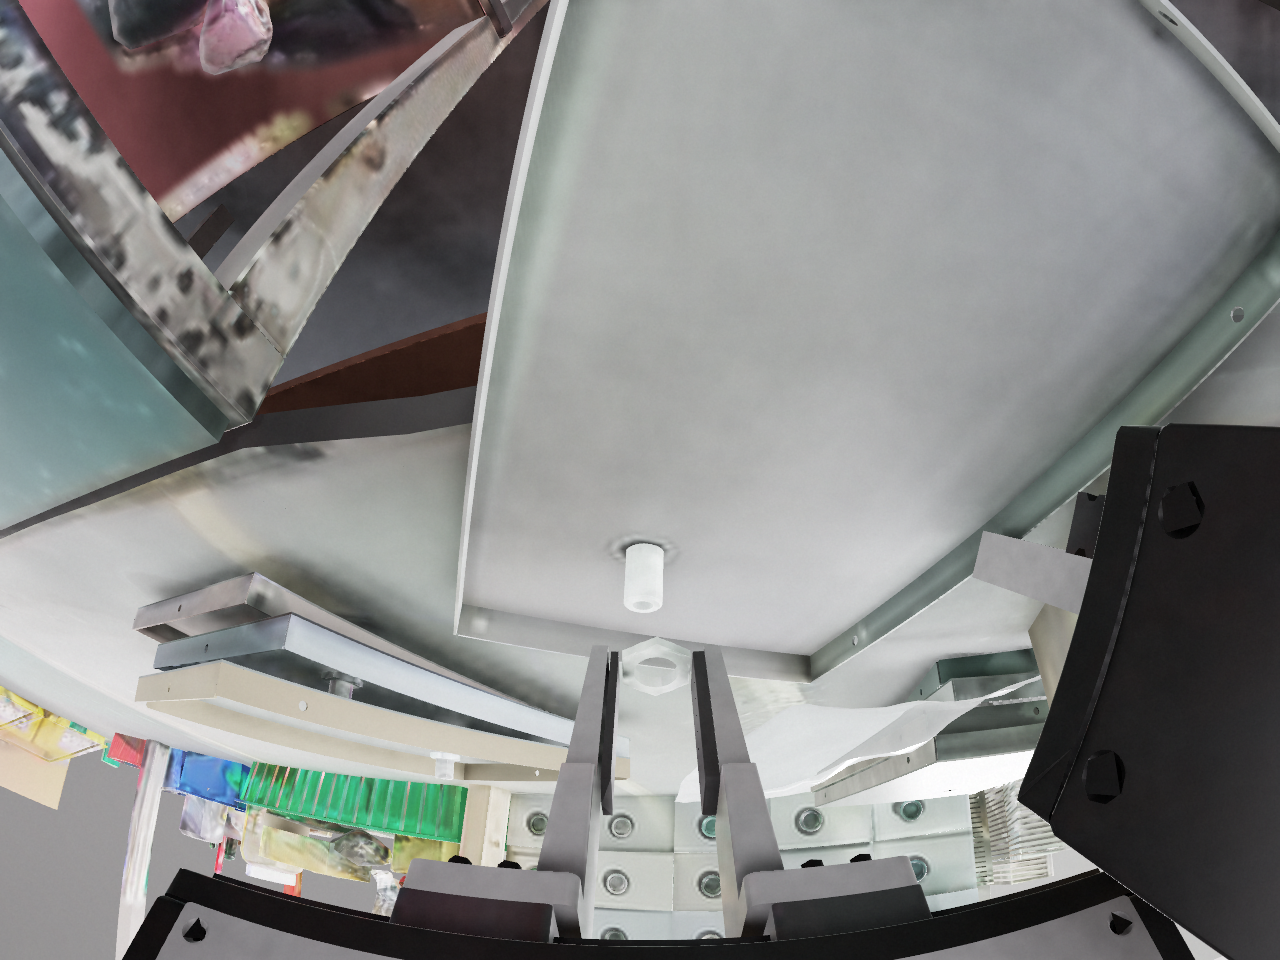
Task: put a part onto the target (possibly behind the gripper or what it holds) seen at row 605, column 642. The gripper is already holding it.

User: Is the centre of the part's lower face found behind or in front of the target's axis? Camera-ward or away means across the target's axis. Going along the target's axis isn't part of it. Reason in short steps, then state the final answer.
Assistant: Leading end at [655, 662], target at [642, 605]
Gap along the axis ≈ 19.7 mm
Pushed straight on, it lands at [657, 594]
Its miss has a component of 11.5 px toward the viewer
Scale that way ≈ 1.54 px/mm
Offset = 11.5 / 1.54 = 7.5 mm
Answer: In front
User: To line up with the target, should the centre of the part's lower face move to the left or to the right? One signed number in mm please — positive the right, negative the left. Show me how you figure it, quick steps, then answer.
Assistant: Leading end at [655, 662], target at [642, 605]
Gap along the axis ≈ 19.7 mm
Pushed straight on, it lands at [657, 594]
Its miss has a component of 14.5 px to the right
Scale that way ≈ 3.61 px/mm
Offset = 14.5 / 3.61 = 4.0 mm
Answer: -4.0
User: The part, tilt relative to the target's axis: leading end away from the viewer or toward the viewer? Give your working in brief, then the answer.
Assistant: If it were straight, the part would be seen about 70° from end-on
It's seen about 46° from end-on
Its tail end leans 70 - 46 = 24° toward the viewer, so its leading end points away from the viewer
Answer: Away
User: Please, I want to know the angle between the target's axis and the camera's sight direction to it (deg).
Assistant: 65 degrees
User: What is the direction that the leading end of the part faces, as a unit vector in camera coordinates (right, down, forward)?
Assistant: [0.00, -0.50, 0.87]
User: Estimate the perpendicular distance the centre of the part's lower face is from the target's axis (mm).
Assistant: 8.5 mm
